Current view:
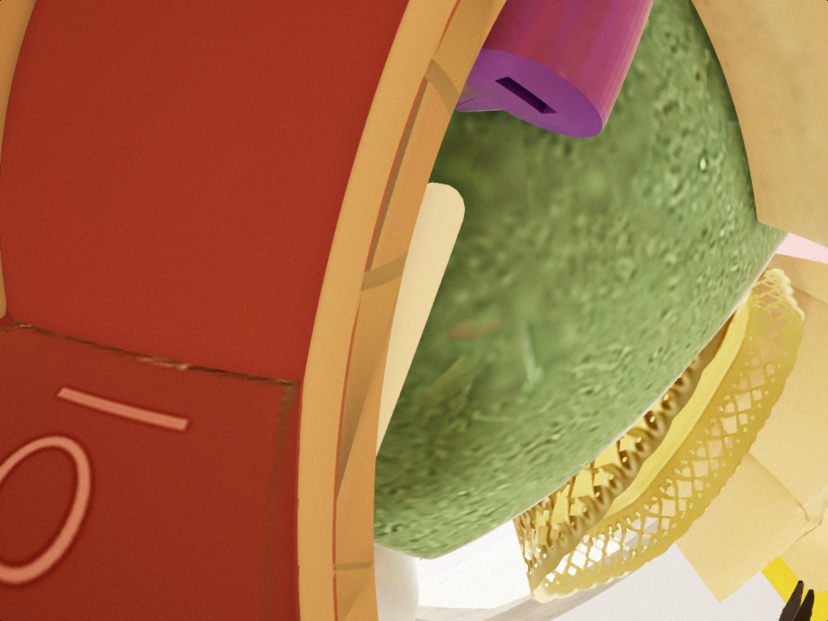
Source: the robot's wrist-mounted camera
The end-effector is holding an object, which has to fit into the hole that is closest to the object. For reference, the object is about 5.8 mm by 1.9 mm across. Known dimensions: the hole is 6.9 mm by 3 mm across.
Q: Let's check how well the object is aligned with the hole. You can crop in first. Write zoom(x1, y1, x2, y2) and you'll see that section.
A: zoom(320, 0, 720, 400)
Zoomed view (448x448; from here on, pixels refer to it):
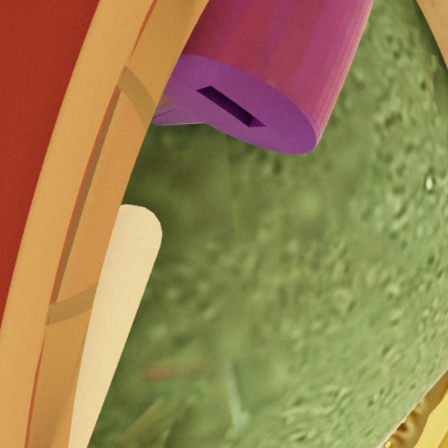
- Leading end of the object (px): (140, 206)
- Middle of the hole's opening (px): (231, 107)
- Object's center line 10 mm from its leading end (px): (106, 304)
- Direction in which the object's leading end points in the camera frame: [0.31, -0.90, -0.30]
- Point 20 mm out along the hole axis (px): (141, 290)
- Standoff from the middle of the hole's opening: 13 mm
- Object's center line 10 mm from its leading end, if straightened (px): (95, 299)
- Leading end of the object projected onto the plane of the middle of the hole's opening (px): (196, 92)
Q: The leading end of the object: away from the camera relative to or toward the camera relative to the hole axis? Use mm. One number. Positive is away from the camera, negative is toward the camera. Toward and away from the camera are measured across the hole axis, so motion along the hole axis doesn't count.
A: +1
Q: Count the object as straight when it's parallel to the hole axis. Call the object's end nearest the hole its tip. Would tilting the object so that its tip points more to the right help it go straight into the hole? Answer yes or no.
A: yes
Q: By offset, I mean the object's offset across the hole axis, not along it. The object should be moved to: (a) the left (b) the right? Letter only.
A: b
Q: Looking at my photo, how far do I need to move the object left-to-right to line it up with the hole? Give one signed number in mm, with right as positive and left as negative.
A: +4 mm
